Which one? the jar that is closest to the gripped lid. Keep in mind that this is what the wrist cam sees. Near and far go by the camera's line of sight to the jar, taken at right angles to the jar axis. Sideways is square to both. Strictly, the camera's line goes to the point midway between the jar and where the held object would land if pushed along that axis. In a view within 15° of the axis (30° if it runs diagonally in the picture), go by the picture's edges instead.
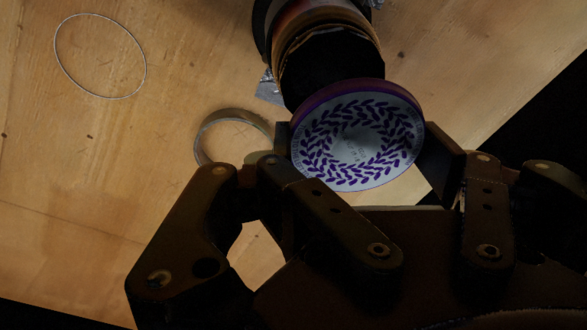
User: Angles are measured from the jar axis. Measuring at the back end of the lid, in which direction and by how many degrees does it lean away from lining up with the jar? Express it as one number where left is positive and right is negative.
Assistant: +3°
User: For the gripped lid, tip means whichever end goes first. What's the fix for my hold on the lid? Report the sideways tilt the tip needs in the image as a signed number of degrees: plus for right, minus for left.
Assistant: -3°
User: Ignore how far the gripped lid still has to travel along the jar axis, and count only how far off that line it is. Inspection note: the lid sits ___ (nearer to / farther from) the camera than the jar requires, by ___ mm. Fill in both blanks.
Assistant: Farther from, 11.9 mm
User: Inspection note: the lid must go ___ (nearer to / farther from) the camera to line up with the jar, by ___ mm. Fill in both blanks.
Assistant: Nearer to, 11.9 mm
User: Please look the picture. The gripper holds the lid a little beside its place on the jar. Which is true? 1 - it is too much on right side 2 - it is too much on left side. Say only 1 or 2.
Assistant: 1
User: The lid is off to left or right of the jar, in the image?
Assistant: Right
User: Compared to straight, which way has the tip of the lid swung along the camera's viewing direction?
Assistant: Toward the camera
